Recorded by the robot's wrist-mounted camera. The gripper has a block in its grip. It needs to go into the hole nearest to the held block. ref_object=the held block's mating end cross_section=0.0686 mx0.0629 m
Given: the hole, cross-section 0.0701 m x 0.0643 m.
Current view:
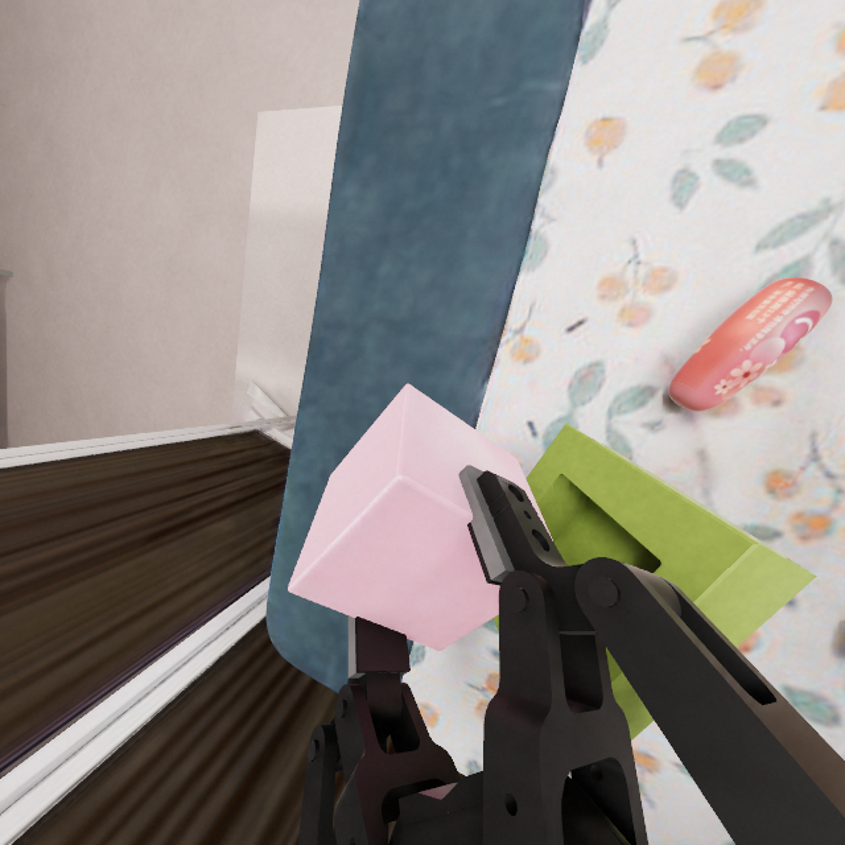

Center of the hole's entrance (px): [556, 563]
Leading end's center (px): [482, 546]
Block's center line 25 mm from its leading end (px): [440, 524]
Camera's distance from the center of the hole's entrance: 18.0 cm
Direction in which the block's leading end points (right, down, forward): [0.80, 0.52, 0.31]
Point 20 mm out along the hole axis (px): [526, 552]
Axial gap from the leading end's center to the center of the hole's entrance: 39.7 mm
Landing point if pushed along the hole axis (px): [544, 568]
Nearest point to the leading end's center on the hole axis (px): [493, 540]
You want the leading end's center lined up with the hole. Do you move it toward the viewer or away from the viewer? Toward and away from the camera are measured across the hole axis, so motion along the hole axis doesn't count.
Toward
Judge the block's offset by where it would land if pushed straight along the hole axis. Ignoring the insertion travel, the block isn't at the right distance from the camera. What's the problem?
It's too far from the camera.
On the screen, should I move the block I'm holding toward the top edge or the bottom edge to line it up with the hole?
top
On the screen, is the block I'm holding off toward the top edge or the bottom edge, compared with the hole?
bottom
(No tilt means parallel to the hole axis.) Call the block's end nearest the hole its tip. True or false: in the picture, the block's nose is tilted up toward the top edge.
False
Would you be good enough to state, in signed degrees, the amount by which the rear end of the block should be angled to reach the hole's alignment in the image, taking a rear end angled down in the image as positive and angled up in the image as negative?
+7°
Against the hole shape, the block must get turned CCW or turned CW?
CCW
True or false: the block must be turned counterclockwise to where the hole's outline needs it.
True
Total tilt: 7°
